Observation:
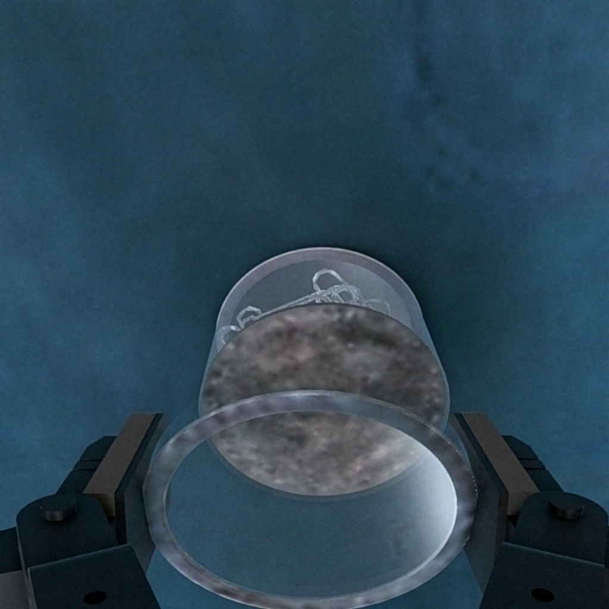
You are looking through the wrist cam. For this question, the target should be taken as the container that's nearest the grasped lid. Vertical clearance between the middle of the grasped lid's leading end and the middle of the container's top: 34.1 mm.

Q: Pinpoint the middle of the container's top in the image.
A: [324, 408]
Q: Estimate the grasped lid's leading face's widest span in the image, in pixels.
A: 322 px
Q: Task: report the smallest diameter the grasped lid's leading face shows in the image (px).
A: 216 px
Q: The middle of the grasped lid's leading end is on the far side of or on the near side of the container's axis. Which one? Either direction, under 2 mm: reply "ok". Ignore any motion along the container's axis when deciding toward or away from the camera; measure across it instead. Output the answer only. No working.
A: near side
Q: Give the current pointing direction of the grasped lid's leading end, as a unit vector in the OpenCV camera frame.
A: [0.00, -0.58, 0.81]
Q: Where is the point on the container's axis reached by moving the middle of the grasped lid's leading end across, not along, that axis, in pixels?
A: [330, 521]
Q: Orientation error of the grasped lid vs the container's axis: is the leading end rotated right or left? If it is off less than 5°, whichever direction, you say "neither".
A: neither
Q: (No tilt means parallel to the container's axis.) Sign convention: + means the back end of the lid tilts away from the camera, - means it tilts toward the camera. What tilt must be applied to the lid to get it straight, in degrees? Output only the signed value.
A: -4
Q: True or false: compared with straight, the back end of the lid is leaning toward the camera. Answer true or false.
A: false
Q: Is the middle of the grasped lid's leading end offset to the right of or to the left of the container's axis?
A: left
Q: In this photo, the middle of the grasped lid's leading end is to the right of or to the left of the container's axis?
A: left
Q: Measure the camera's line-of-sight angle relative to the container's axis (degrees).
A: 40°
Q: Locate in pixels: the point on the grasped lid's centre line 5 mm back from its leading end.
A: [309, 513]
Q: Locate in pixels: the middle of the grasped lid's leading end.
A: [309, 491]
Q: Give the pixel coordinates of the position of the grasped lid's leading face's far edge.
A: [315, 585]
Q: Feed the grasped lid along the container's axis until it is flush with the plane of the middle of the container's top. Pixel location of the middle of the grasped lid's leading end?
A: [306, 380]
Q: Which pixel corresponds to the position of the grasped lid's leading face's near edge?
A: [302, 369]
